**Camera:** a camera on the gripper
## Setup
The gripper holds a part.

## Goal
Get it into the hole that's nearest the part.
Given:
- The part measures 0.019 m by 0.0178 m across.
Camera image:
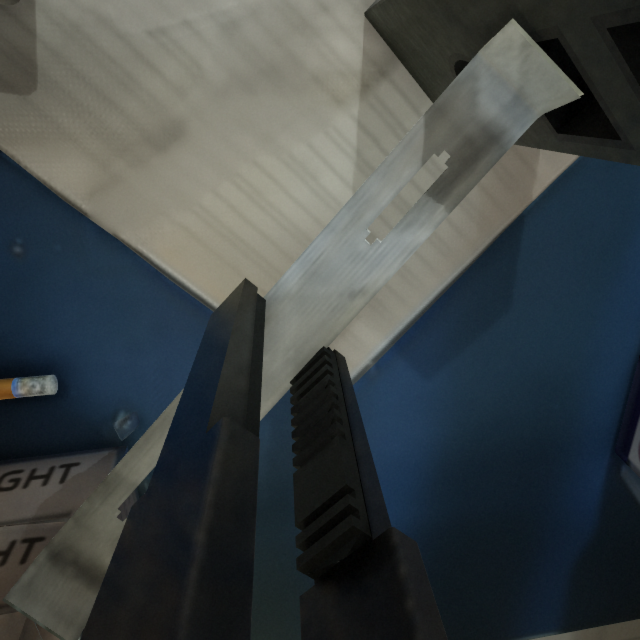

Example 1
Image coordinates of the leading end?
[528, 70]

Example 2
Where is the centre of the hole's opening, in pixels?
[557, 92]

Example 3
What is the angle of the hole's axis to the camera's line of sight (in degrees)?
68 deg

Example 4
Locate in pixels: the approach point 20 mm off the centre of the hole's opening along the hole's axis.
[480, 165]

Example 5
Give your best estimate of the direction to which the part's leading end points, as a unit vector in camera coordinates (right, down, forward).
[0.66, -0.74, -0.14]

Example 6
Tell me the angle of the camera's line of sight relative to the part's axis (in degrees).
65 deg

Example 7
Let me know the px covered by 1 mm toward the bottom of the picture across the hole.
5.0

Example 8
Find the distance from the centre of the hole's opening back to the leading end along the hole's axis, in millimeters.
1.9 mm

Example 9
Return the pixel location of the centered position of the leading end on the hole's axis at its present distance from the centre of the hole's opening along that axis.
[549, 99]

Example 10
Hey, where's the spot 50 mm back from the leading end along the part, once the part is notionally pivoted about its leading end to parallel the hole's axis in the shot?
[346, 247]

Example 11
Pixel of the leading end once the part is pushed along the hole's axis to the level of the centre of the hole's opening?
[535, 63]

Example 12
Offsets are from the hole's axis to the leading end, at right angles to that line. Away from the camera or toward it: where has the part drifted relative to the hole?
Toward it

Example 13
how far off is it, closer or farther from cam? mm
closer, 1.8 mm

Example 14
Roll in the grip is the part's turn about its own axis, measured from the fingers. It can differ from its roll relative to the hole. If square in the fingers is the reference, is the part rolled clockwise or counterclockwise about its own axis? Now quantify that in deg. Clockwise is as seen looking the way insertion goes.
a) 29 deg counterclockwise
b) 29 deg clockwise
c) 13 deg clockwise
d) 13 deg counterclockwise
d

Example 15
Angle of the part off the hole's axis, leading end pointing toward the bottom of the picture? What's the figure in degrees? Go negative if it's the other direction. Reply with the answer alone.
-4

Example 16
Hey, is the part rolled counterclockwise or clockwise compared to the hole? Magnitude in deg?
Counterclockwise, 13 deg

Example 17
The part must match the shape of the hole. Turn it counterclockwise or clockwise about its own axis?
Clockwise

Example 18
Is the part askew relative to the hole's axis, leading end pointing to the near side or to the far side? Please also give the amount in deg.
Far side, 4 deg

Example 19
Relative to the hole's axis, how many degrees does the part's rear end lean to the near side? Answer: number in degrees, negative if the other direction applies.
4

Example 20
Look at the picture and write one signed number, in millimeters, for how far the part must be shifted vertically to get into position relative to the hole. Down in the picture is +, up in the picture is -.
+7.2 mm
